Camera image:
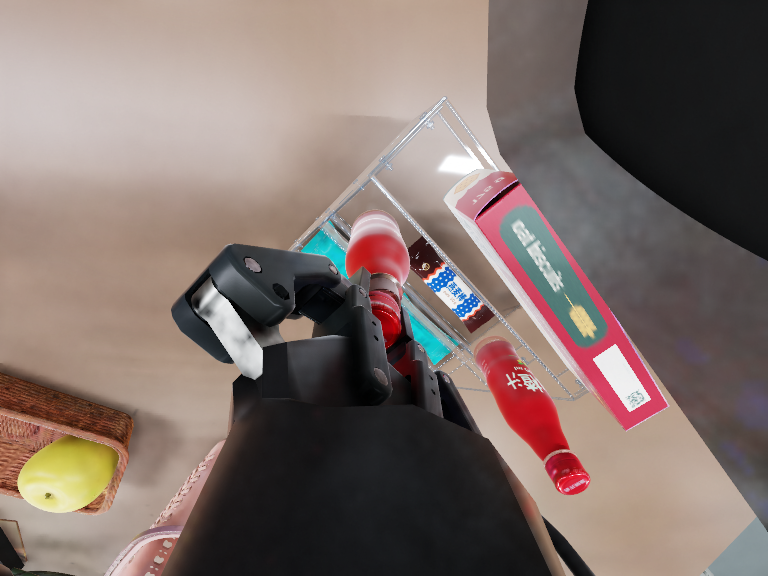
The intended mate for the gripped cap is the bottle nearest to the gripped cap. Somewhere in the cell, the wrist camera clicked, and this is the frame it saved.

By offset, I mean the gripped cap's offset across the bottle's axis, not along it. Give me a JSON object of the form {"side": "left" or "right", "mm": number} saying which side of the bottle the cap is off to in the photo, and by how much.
{"side": "left", "mm": 3.8}
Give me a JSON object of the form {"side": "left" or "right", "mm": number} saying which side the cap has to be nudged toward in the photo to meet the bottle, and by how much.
{"side": "right", "mm": 3.8}
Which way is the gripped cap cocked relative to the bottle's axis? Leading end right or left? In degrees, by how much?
2° right
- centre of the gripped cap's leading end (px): x=374, y=313
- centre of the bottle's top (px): x=380, y=307
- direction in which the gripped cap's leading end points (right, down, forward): [-0.01, -0.39, 0.92]
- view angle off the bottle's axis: 27°
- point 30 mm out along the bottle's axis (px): x=382, y=334
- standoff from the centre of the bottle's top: 7.4 mm
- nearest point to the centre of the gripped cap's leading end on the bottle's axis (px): x=381, y=313
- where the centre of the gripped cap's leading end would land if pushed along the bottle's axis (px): x=374, y=307
